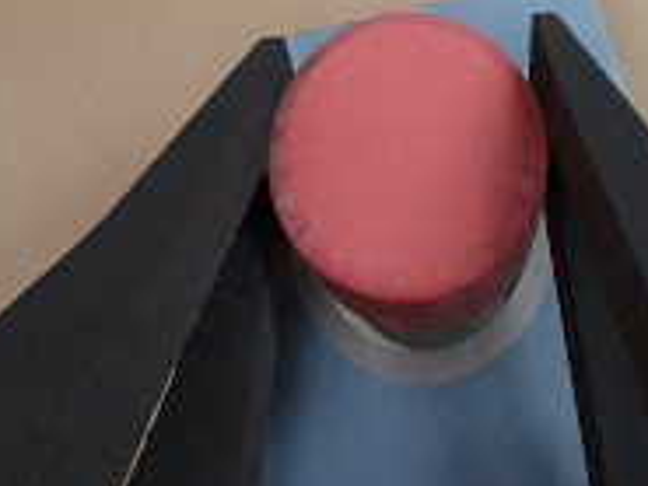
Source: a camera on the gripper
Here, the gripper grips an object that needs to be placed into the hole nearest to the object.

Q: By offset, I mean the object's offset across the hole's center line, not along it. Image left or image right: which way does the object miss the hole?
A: Image right
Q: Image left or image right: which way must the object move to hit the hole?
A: Image left
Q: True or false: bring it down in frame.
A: True
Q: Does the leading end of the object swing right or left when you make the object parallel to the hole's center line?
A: right
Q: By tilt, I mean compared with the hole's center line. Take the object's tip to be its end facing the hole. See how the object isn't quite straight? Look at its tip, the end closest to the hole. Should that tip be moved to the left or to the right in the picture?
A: Right
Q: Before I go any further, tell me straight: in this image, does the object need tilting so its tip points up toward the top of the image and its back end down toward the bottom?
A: Yes
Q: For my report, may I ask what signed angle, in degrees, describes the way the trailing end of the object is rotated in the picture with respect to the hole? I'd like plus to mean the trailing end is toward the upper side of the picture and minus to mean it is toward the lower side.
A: +4°
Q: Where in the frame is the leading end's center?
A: [415, 180]
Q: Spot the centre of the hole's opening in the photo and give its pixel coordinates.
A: [417, 210]
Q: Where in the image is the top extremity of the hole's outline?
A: [417, 95]
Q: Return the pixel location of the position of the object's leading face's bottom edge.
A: [415, 332]
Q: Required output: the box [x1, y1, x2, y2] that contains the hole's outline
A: [309, 95, 532, 351]
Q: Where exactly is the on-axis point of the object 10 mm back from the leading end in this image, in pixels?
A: [409, 156]
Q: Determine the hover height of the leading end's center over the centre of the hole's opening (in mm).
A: 15.7
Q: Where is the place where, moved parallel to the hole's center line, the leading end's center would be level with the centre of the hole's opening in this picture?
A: [439, 203]
